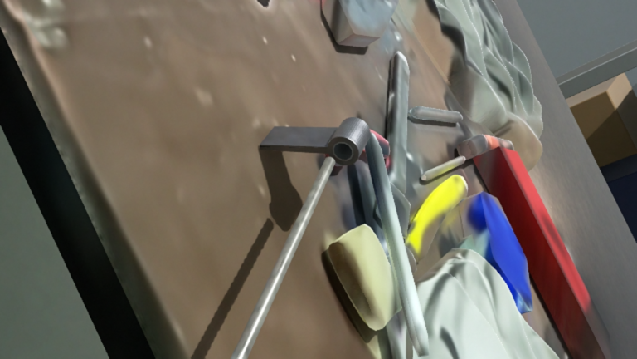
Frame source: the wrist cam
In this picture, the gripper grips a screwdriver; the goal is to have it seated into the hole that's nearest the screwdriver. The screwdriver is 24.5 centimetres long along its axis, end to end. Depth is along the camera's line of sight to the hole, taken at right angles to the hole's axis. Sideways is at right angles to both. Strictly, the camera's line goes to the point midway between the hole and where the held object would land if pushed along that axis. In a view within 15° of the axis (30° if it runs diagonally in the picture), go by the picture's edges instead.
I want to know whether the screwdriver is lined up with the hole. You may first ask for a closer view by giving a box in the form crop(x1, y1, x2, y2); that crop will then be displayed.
crop(280, 100, 380, 200)
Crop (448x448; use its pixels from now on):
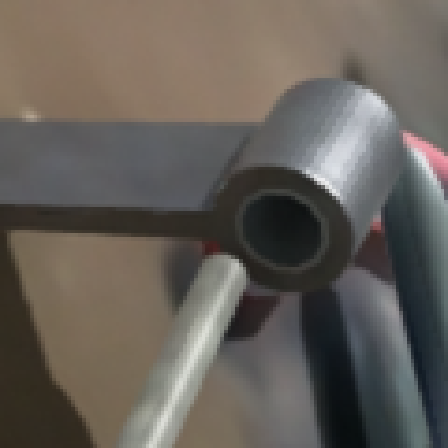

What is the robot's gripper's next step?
Tilt the screwdriver's tail end 4° to the left, pivoting on its leading end. Move the screwdriver 3 mm to the right and 3 mm nearer to the camera. Then slide it straight in.
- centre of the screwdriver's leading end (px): (223, 275)
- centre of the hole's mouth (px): (282, 230)
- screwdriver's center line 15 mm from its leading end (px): (185, 357)
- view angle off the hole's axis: 36°
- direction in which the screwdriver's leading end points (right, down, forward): [0.27, -0.57, 0.78]
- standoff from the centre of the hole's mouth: 8 mm
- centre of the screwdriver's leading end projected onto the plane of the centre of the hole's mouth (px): (249, 234)
